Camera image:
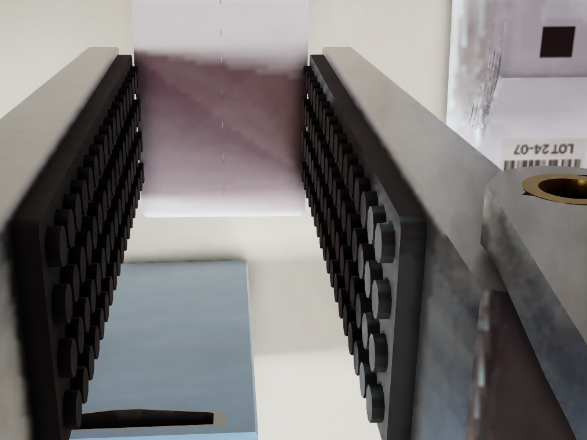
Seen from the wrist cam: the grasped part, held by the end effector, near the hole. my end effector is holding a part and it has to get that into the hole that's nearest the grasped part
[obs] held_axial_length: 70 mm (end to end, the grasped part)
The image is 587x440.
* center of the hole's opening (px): x=124, y=418
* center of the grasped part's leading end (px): x=224, y=215
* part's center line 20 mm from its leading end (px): x=221, y=86
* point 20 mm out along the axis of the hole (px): x=115, y=298
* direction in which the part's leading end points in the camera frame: [0.00, 0.95, 0.33]
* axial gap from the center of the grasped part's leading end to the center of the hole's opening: 30.1 mm
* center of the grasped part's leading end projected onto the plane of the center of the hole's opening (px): x=230, y=389
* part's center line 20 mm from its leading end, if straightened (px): x=219, y=85

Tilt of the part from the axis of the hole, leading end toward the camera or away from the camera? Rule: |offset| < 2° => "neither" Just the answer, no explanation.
neither

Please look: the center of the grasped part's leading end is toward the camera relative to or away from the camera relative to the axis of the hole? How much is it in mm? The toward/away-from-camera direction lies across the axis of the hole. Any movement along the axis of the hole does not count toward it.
away, 7.8 mm

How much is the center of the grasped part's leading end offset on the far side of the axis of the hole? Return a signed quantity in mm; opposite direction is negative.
7.8

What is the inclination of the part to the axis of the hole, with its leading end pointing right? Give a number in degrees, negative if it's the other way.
-1

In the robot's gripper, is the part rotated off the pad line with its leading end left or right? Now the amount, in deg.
0°
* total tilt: 1°
